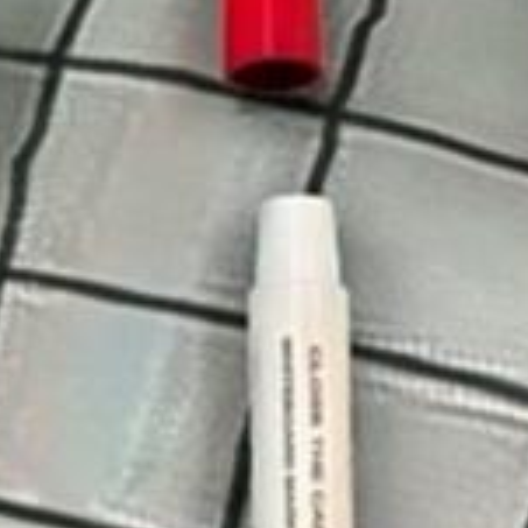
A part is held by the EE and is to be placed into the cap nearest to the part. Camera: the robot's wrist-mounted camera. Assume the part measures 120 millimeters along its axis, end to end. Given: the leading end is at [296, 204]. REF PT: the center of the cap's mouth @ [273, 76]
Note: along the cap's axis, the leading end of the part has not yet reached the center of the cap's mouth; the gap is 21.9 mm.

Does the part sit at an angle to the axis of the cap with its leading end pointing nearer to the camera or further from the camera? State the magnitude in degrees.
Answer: Further, 3 deg
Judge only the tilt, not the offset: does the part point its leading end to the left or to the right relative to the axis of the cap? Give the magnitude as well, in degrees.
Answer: Right, 1 deg
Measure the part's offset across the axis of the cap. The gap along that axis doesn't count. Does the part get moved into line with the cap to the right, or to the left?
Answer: left
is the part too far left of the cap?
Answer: no
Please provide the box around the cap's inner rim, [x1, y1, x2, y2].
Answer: [230, 60, 317, 90]
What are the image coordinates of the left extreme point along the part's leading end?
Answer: [259, 205]
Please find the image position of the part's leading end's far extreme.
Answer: [296, 214]
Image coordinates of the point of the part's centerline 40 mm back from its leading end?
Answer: [301, 460]
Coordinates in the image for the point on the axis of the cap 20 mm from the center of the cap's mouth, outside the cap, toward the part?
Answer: [277, 193]
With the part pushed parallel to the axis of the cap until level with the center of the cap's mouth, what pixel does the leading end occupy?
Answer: [291, 75]
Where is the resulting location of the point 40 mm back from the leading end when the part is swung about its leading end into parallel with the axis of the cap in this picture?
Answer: [304, 461]
